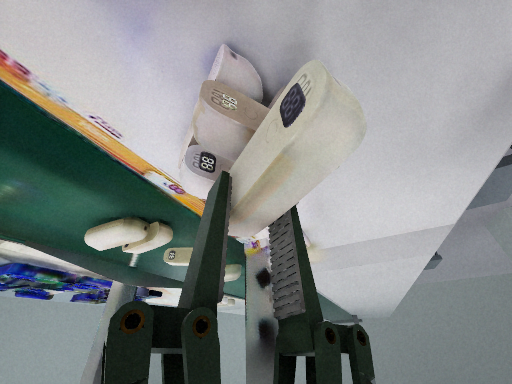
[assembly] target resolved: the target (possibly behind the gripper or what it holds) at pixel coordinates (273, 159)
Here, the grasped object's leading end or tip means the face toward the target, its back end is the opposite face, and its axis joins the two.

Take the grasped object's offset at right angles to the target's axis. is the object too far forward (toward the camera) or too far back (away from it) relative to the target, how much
too far forward, 12.7 mm

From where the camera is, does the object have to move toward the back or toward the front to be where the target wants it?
back

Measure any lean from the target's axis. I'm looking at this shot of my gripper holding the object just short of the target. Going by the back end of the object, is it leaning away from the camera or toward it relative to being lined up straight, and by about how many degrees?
Toward the camera, 3°

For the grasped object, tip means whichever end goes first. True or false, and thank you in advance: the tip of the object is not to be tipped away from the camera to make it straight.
True

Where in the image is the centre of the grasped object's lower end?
(265, 154)

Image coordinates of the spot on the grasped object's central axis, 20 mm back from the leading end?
(269, 179)

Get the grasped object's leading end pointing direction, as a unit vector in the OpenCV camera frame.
[-0.07, -0.78, 0.62]

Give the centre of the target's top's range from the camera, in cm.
14.2 cm

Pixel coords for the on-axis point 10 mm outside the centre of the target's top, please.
(274, 170)

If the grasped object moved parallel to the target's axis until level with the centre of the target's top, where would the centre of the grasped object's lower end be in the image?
(265, 146)
